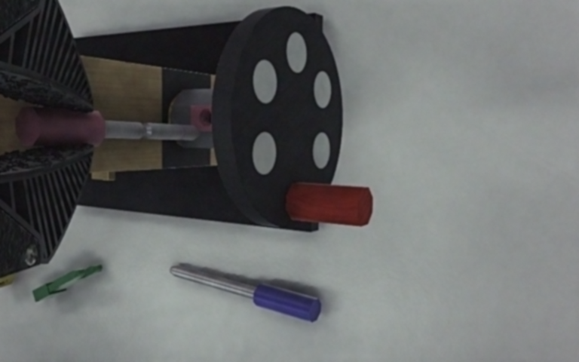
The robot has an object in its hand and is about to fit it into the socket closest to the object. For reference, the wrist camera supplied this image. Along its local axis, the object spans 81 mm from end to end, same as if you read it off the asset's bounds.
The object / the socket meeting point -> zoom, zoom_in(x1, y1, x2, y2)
zoom_in(140, 70, 240, 170)
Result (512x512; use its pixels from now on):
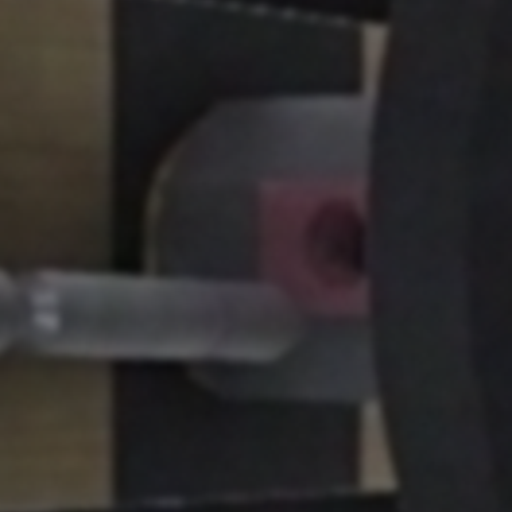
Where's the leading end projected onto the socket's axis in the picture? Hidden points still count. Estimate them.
[313, 246]
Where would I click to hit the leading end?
[294, 323]
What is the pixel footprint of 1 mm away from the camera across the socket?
9.4
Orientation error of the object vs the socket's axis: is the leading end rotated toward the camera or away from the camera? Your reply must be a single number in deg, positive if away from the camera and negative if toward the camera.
0
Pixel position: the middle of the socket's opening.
[336, 247]
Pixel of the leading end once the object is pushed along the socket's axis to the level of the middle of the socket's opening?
[318, 323]
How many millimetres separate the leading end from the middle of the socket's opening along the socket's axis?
3.0 mm
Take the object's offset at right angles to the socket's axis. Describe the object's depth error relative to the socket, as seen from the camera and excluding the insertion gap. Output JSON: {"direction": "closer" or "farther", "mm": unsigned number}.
{"direction": "farther", "mm": 1.9}
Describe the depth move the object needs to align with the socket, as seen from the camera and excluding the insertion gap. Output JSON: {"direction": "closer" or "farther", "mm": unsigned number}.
{"direction": "closer", "mm": 1.9}
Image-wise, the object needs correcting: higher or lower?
Higher
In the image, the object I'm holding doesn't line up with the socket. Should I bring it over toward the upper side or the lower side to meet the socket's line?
upper
